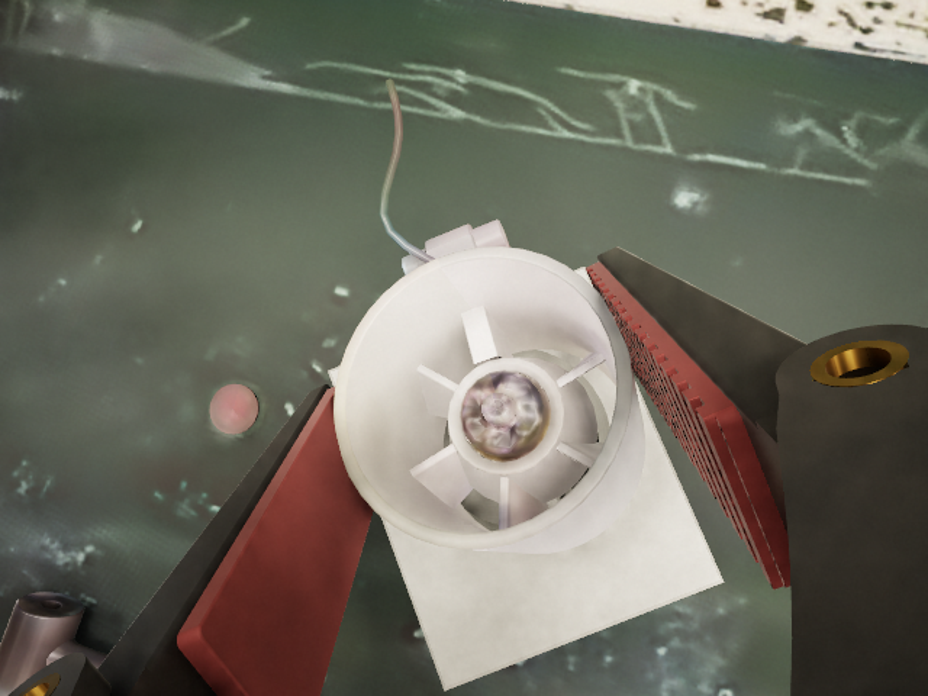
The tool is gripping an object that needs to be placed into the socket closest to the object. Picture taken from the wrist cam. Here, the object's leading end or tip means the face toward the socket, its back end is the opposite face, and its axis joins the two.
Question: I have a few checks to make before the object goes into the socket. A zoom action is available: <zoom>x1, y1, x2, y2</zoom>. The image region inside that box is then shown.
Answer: <zoom>380, 200, 800, 620</zoom>
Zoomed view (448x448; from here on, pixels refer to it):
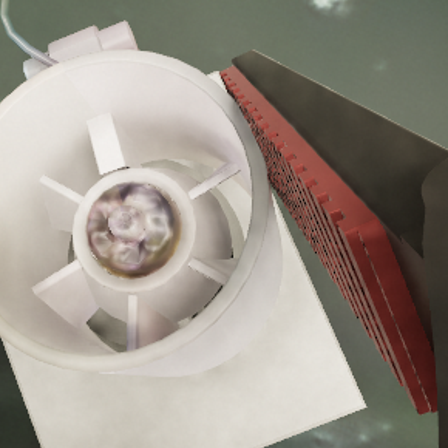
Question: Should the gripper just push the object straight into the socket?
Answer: Not yet. Tilt the object's back end 14.0 deg right and 12.2 deg down in the image, pivoting on its leading end. Move the object 5.5 mm left and 0.8 mm down in the image. Then slide it straight in.
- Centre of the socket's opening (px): [142, 258]
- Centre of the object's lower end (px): [165, 257]
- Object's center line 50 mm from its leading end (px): [105, 205]
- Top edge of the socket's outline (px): [141, 156]
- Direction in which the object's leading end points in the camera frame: [0.32, 0.32, 0.89]
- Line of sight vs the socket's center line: 1.7 deg
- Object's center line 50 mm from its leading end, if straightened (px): [175, 266]
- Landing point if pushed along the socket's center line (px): [162, 255]
